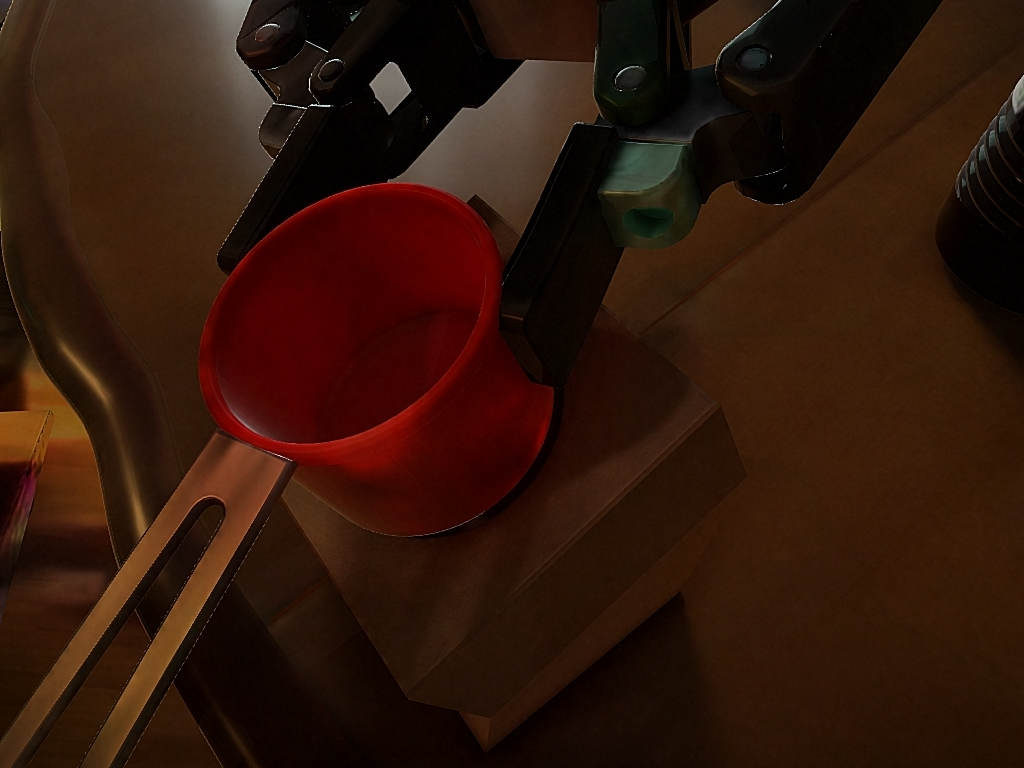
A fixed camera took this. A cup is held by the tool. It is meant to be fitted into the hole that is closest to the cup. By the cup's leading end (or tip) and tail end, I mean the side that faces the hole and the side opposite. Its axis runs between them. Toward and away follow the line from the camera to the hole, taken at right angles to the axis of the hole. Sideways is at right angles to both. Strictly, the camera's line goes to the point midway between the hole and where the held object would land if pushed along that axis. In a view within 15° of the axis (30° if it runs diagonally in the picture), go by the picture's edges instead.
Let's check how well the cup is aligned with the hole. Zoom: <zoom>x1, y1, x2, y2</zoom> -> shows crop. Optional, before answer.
<zoom>150, 218, 700, 768</zoom>
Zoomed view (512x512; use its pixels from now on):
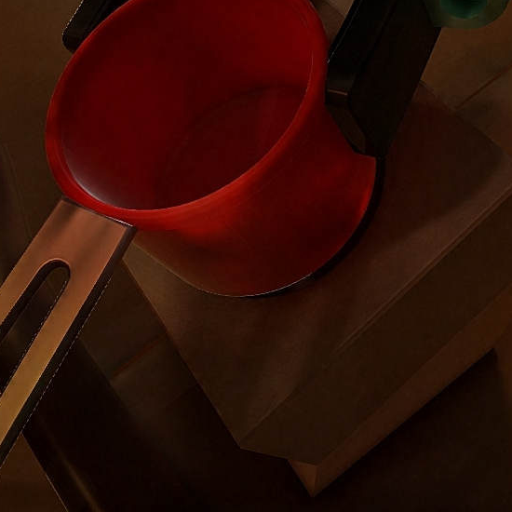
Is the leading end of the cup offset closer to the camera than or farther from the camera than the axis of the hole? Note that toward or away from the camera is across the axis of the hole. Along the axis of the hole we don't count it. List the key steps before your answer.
Leading end at (260, 182), hole at (270, 180)
Gap along the axis ≈ 6.2 mm
Pushed straight in, it lands at (273, 193)
Its miss has a component of 10.9 px closer to the camera
Scale that way ≈ 3.91 px/mm
Offset = 10.9 / 3.91 = 2.8 mm
=> closer
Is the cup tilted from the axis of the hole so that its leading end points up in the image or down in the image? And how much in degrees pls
down, 5 degrees
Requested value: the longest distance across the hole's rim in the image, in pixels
241 px
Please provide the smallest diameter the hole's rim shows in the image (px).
197 px
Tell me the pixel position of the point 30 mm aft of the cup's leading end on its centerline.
(193, 101)
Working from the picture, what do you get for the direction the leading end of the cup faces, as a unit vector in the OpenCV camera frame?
[0.30, 0.50, 0.81]
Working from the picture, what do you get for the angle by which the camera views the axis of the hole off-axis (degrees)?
35 degrees
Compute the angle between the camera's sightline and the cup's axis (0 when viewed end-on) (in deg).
37 degrees
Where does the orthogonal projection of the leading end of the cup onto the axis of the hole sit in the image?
(257, 168)
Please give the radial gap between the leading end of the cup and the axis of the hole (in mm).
3.3 mm
